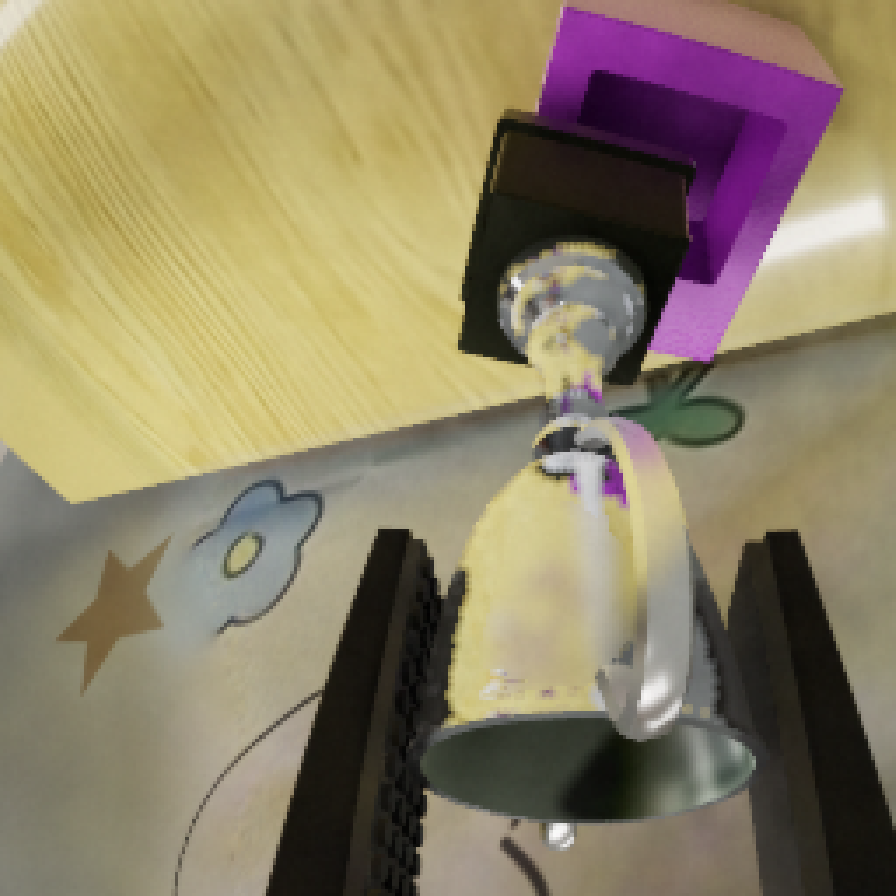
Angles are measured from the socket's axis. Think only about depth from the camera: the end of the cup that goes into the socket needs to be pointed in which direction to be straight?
Toward the camera
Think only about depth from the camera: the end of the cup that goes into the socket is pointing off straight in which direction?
Away from the camera
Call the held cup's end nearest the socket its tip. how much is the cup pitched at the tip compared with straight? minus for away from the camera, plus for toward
-6°
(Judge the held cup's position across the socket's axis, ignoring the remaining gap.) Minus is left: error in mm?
-23.2 mm
